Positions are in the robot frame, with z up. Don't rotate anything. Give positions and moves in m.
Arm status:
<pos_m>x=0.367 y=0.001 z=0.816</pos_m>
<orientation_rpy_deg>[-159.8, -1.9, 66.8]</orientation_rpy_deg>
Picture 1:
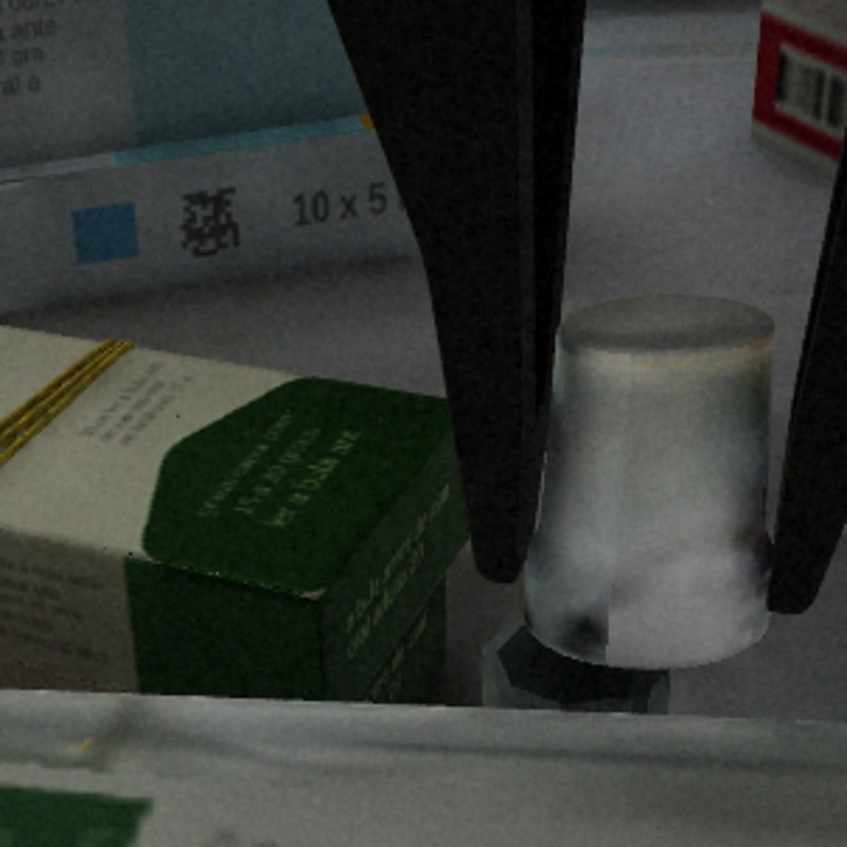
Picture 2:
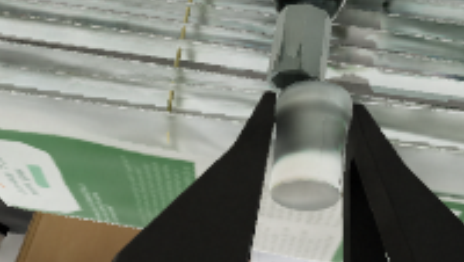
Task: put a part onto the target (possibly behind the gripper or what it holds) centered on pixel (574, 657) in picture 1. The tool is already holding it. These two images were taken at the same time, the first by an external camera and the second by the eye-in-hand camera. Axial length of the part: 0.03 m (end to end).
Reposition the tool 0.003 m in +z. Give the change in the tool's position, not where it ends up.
x=0.000 y=0.000 z=0.003
